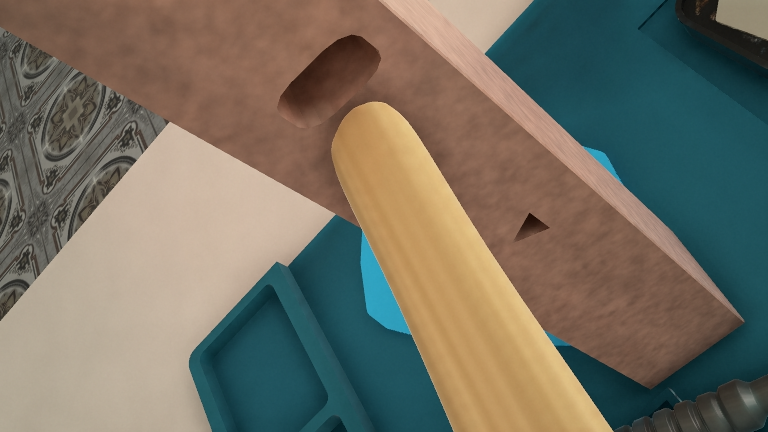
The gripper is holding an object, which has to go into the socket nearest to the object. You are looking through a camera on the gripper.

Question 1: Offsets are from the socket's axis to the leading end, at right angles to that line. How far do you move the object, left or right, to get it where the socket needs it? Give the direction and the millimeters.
0.8 mm left

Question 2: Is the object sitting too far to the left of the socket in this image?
No

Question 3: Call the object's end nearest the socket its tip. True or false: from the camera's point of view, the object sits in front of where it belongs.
False

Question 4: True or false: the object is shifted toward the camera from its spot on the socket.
False

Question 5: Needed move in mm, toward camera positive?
2.8 mm
